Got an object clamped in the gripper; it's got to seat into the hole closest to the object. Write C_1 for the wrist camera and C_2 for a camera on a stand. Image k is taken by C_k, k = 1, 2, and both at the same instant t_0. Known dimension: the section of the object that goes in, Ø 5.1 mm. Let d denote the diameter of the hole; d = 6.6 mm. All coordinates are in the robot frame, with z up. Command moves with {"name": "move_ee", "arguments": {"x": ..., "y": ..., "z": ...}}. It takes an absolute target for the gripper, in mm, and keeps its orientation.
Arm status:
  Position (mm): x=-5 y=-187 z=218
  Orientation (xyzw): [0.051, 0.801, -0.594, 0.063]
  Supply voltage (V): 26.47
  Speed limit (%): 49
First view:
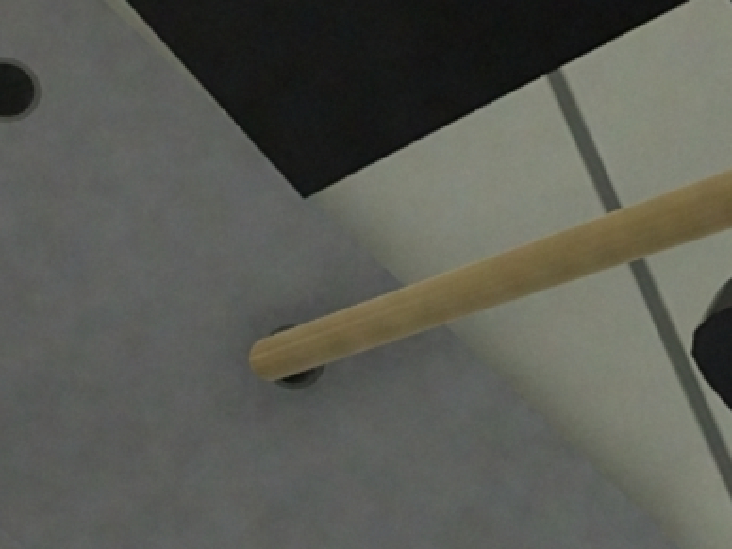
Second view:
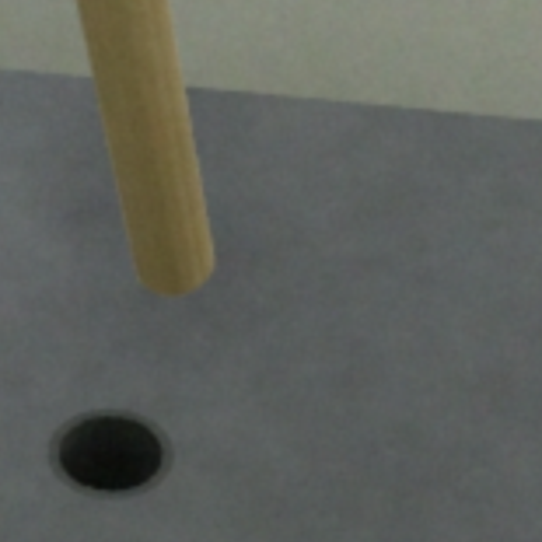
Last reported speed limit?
49%

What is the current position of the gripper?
x=-5 y=-187 z=218

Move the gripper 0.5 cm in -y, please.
{"name": "move_ee", "arguments": {"x": -5, "y": -192, "z": 218}}
